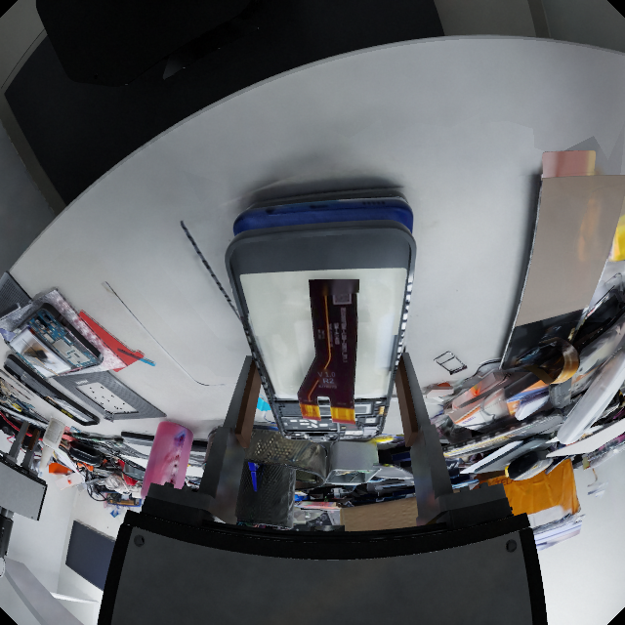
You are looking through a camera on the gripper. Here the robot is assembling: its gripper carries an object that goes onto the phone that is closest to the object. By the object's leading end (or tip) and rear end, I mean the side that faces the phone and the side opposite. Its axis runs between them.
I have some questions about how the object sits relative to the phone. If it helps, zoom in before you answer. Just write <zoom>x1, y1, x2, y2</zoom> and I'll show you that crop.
<zoom>120, 150, 500, 530</zoom>
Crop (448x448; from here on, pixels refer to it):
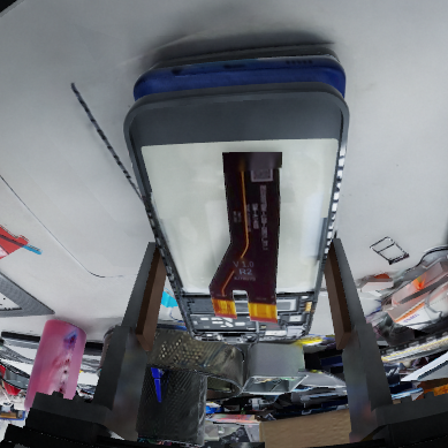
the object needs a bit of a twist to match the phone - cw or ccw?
ccw
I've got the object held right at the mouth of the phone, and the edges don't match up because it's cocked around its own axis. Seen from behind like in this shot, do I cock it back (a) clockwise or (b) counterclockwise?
b
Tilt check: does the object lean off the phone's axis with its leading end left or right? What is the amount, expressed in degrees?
right, 1°
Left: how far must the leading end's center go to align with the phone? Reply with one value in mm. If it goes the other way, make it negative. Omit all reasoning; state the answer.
-3.7
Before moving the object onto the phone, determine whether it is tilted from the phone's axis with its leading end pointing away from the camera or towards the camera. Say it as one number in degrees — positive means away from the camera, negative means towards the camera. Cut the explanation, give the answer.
+4
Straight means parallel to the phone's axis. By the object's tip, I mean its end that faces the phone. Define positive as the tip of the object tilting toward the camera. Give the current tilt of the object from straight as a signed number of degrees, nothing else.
-4
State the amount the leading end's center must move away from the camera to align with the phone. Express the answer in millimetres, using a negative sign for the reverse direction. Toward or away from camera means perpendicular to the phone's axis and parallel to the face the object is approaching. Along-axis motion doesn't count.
-2.9
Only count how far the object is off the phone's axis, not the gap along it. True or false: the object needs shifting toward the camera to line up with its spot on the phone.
True
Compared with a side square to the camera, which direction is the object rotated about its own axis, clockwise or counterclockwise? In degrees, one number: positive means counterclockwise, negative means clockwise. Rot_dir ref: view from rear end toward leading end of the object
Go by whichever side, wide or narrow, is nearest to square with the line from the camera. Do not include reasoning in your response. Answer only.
+3
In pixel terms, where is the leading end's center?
(244, 253)
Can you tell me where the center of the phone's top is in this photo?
(251, 229)
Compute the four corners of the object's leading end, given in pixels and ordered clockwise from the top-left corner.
(119, 93), (349, 81), (307, 330), (191, 332)
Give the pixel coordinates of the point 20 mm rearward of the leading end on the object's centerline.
(243, 289)
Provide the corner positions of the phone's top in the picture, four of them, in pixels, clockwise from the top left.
(127, 83), (348, 65), (314, 302), (202, 307)
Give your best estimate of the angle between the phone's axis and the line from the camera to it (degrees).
51°
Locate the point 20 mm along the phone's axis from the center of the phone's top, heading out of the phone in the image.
(252, 264)
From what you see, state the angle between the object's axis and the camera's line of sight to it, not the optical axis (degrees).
51°
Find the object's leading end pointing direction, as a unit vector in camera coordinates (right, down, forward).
[0.05, -0.65, 0.76]
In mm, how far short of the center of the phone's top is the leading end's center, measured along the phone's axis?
11.8 mm
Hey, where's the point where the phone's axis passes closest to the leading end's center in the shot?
(252, 249)
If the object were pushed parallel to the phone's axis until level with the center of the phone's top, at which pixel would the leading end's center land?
(244, 233)
